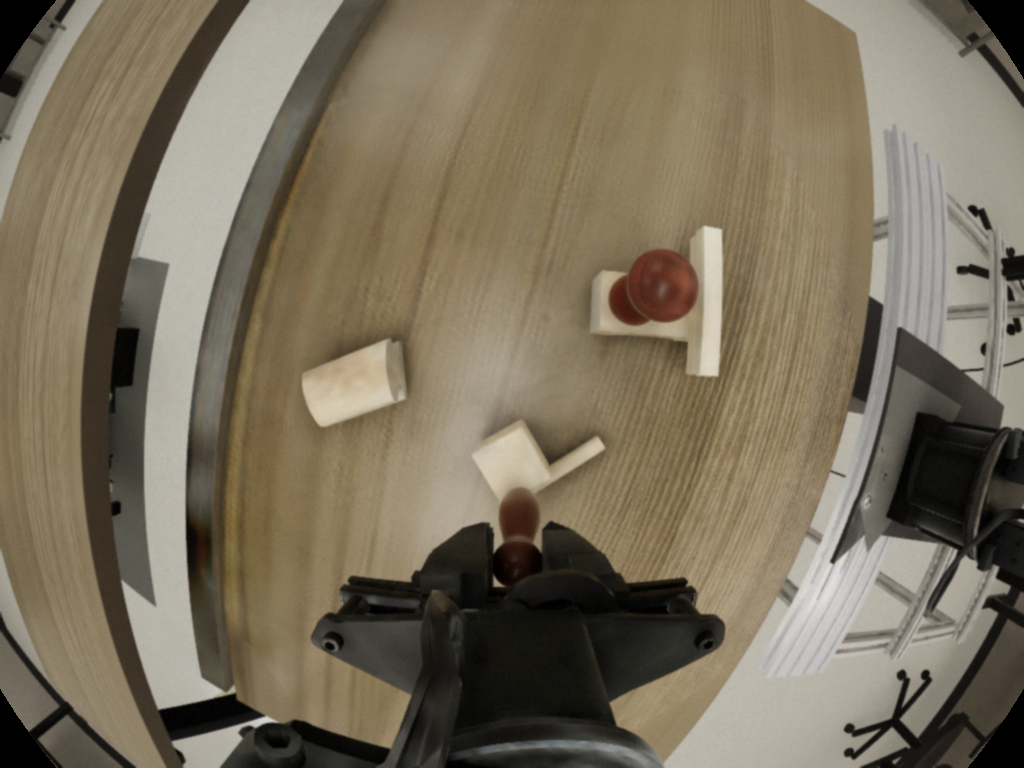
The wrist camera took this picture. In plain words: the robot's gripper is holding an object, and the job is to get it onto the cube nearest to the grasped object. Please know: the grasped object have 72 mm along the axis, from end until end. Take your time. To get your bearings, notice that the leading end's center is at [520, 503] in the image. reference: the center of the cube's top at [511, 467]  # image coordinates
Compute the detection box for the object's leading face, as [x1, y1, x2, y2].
[502, 486, 537, 519]
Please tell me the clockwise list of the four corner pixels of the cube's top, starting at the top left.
[470, 455], [522, 426], [552, 478], [501, 506]
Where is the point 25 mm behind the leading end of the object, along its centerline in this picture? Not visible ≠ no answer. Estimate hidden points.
[519, 522]
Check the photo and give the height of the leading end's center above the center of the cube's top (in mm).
3.3
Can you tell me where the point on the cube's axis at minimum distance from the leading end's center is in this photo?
[511, 469]
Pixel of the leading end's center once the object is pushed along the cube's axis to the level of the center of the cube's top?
[520, 500]
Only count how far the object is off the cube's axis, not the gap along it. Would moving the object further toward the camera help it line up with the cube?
Yes
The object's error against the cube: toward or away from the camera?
Away
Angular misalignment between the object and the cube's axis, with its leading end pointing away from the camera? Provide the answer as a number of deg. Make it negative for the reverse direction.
1
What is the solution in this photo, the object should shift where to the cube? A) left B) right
A
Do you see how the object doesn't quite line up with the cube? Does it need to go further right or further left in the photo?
It needs to go further left.
